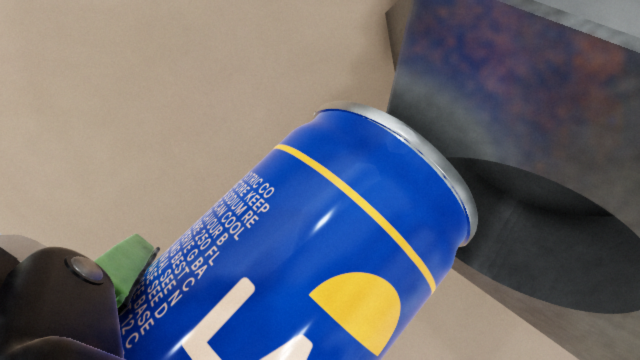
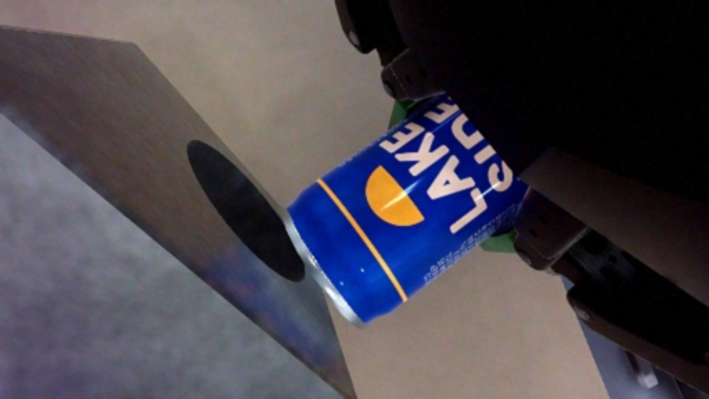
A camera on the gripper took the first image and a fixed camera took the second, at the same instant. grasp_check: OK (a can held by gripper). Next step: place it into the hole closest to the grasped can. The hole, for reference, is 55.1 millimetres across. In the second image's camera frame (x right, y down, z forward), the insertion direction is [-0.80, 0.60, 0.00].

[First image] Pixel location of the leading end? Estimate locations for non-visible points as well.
(390, 171)
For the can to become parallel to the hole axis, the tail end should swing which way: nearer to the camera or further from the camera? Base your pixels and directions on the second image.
Nearer
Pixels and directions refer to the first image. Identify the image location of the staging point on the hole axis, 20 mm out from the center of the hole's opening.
(460, 303)
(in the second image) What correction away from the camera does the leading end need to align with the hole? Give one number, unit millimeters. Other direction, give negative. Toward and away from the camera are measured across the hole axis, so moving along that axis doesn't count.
-12.0
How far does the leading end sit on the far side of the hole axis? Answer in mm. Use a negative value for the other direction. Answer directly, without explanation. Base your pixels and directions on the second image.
12.0
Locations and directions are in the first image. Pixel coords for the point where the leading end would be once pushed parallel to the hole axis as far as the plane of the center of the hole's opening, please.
(394, 165)
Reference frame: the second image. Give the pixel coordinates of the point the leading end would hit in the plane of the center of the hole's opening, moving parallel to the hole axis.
(311, 274)
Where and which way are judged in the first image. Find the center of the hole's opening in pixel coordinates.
(499, 237)
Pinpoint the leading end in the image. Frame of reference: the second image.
(316, 271)
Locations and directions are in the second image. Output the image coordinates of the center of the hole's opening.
(252, 210)
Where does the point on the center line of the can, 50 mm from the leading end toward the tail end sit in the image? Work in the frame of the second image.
(425, 190)
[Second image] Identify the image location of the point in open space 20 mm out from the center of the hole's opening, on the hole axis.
(302, 173)
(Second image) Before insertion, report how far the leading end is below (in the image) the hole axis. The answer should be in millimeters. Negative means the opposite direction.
29.5
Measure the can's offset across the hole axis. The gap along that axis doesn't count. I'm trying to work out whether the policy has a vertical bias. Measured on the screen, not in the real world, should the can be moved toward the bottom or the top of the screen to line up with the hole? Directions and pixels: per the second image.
Top
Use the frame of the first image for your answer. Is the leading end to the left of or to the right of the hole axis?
Left
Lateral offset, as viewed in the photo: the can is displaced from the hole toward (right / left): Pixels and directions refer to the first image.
Left
